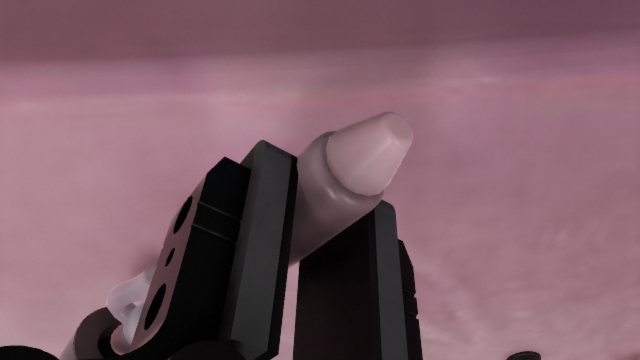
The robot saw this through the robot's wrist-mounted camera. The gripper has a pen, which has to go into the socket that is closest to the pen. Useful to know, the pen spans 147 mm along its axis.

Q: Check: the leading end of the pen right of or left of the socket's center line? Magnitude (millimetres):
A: 1.0 mm right
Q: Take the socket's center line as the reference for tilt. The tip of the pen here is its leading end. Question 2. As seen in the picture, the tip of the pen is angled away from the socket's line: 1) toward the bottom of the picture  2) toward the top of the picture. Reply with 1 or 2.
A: 2
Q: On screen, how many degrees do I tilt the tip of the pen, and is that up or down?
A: 13°, down
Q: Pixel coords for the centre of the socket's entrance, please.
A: (119, 343)
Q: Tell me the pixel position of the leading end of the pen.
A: (125, 341)
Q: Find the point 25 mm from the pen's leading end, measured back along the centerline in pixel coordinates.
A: (147, 324)
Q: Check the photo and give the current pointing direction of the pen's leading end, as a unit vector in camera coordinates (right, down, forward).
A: [-0.55, 0.43, 0.72]
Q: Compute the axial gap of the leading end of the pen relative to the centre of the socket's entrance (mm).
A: 3.3
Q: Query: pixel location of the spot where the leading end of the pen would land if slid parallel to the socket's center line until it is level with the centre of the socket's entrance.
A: (121, 345)
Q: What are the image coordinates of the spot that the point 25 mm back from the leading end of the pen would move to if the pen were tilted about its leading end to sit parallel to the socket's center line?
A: (151, 307)
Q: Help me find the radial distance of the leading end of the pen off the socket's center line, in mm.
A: 1.0
